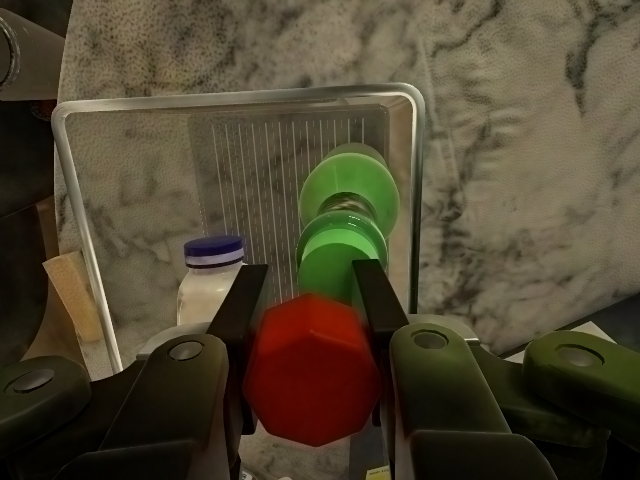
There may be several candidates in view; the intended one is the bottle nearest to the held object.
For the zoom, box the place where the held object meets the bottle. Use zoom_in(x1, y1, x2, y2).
zoom_in(220, 180, 470, 430)
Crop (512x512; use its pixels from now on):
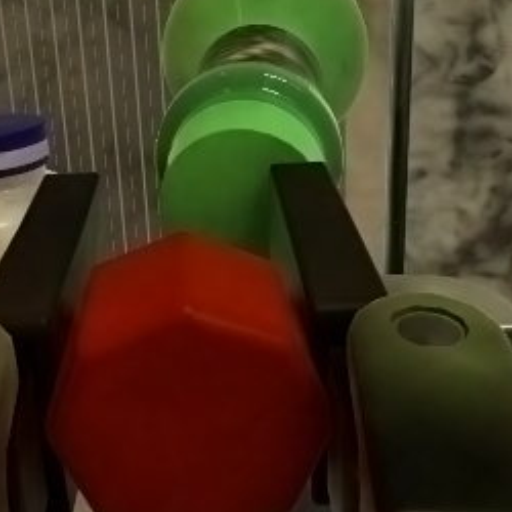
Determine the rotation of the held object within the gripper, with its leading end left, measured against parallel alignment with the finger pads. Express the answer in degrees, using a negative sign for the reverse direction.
0
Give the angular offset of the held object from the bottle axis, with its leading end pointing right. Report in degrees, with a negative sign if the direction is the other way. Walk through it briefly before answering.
Leading end at (188, 346)
10 mm back along its center line: (189, 412)
If it were straight, that would be at (174, 413)
The difference has a component of 14.8 px right
At about 11.67 px/mm, that's 14.8 / 11.67 = 1.3 mm
Its rear end leans asin(1.3 / 10) = 7° that way, so its leading end points left
Answer: -7
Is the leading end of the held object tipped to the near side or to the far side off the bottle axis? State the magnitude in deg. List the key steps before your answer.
Leading end at (188, 346)
10 mm back along its center line: (189, 412)
If it were straight, that would be at (174, 413)
The difference has a component of 3.2 px to the near side
At about 9.66 px/mm, that's 3.2 / 9.66 = 0.3 mm
Its rear end leans asin(0.3 / 10) = 2° that way, so its leading end points to the far side
Answer: far side, 2 degrees
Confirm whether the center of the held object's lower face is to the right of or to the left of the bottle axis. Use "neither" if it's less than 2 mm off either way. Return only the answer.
left
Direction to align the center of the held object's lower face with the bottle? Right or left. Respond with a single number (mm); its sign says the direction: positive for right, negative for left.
3.0
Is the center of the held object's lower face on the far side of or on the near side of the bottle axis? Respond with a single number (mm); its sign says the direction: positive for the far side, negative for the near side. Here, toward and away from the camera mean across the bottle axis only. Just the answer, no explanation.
2.8
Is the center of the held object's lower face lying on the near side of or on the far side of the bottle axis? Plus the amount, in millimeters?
far side, 2.8 mm
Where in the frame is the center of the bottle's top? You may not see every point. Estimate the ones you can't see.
(241, 207)
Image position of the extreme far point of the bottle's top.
(227, 281)
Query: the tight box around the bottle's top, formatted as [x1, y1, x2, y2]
[158, 127, 325, 282]
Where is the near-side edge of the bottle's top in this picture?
(256, 129)
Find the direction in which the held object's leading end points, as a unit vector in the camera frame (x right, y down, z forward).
[-0.02, -0.30, 0.95]
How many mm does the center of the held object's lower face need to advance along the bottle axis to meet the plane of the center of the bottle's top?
28.2 mm
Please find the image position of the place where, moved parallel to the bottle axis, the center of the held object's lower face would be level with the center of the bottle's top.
(215, 222)
